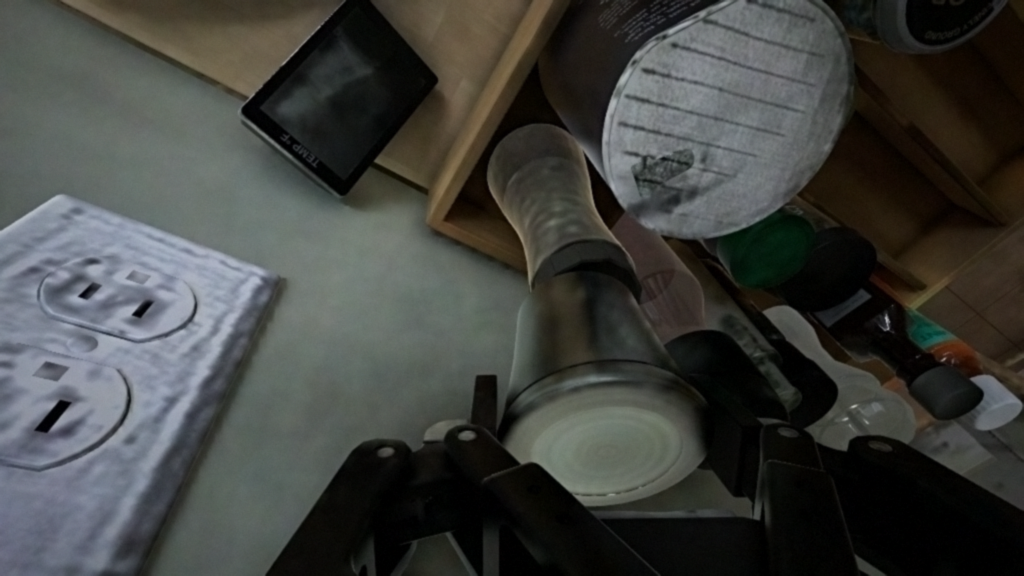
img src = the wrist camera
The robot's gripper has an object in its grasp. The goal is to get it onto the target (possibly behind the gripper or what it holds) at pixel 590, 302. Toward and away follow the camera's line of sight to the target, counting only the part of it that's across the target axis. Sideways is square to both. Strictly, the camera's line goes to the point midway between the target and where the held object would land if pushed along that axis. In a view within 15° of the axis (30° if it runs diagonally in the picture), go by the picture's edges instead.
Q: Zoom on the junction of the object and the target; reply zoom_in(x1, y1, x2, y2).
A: zoom_in(420, 190, 750, 520)
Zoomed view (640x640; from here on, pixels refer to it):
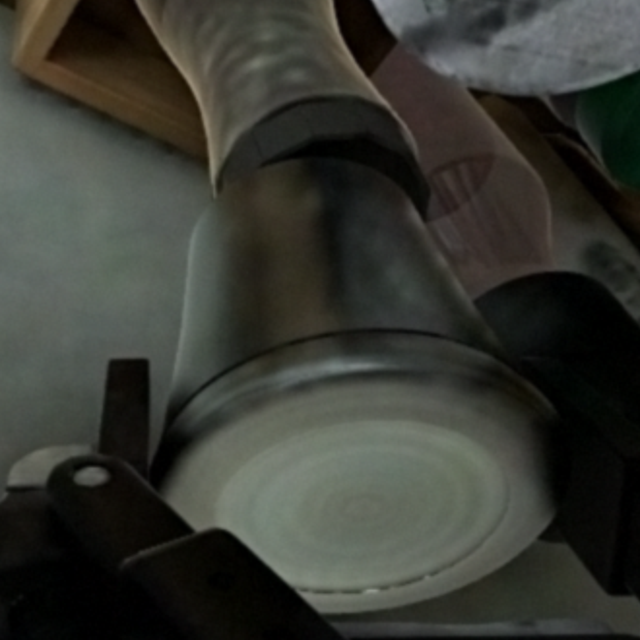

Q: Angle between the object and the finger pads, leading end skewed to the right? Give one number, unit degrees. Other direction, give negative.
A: 0

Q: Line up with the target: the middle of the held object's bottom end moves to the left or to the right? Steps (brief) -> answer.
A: Leading end at (304, 251), target at (330, 218)
Gap along the axis ≈ 8.4 mm
Pushed straight on, it lands at (295, 226)
Its miss has a component of 35.5 px to the left
Scale that way ≈ 4.71 px/mm
Offset = 35.5 / 4.71 = 7.5 mm
=> Right

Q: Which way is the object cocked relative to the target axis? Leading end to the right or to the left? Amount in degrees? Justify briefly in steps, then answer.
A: Leading end at (304, 251)
50 mm back along its center line: (347, 452)
If it were straight, that would be at (374, 445)
The difference has a component of 28.4 px to the left
At about 6.17 px/mm, that's 28.4 / 6.17 = 4.6 mm
Its rear end leans asin(4.6 / 50) = 5° that way, so its leading end points to the right
=> Right, 5°

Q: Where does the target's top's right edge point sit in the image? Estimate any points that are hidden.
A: (429, 181)

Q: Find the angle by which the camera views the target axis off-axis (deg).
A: 41°

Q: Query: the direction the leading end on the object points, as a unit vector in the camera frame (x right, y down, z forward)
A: [-0.03, -0.60, 0.80]

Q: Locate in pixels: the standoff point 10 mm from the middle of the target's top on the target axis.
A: (342, 247)

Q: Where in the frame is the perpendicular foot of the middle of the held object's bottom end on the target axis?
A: (340, 242)

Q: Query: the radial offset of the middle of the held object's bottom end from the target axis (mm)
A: 7.6 mm
